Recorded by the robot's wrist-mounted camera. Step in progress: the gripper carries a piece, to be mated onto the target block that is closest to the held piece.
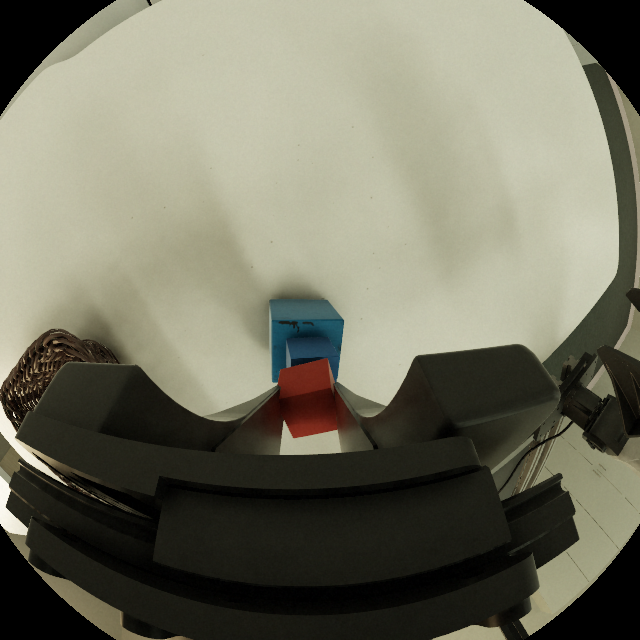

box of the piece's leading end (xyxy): [279, 357, 339, 406]
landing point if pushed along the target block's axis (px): (309, 378)
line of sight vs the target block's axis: 35°
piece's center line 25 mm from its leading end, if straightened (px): (318, 410)
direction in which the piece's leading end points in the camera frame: [-0.03, -0.36, 0.93]
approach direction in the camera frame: [-0.20, -0.35, 0.91]

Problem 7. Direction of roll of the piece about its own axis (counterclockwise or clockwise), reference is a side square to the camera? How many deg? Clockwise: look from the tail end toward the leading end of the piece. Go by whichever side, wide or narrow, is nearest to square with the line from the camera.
counterclockwise, 16°
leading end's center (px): (310, 383)

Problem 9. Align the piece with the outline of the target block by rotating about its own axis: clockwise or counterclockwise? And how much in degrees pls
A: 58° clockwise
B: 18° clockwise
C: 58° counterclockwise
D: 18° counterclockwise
B
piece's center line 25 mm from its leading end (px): (310, 410)
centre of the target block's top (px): (314, 378)
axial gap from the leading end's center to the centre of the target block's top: 5.0 mm

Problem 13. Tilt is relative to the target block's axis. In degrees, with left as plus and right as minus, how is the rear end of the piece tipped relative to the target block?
+10°

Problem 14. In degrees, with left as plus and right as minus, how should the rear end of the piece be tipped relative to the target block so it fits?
-10°
